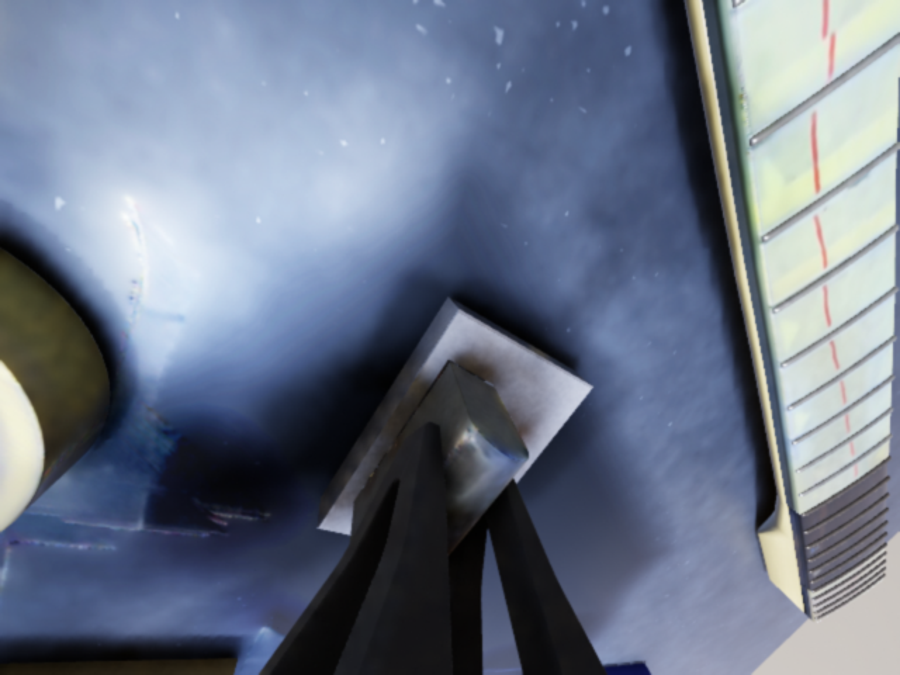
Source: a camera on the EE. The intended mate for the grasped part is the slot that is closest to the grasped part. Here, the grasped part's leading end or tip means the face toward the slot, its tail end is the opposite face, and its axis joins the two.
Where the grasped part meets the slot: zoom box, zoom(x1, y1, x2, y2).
zoom(280, 270, 550, 540)
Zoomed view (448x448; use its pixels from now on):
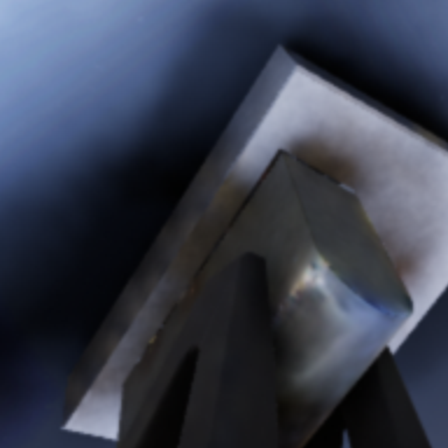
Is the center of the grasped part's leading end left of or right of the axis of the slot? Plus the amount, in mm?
0.0 mm
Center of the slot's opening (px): (238, 291)
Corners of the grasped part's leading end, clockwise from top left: (281, 152), (364, 194), (203, 407), (121, 383)
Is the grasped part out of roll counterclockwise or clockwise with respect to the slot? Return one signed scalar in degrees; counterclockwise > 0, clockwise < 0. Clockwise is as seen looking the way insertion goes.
0
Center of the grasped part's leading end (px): (238, 293)
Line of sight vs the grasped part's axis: 42°
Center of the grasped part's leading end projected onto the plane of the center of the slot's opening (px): (235, 282)
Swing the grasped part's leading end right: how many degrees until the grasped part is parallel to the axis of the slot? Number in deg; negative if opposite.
-4
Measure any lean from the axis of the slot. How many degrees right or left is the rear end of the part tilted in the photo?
4° left.
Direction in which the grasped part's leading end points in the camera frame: [-0.17, -0.41, 0.90]
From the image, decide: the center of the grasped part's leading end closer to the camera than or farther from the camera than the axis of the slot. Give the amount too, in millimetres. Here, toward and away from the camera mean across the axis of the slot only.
2.4 mm closer
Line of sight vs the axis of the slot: 42°
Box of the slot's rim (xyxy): [119, 148, 361, 410]
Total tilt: 4°
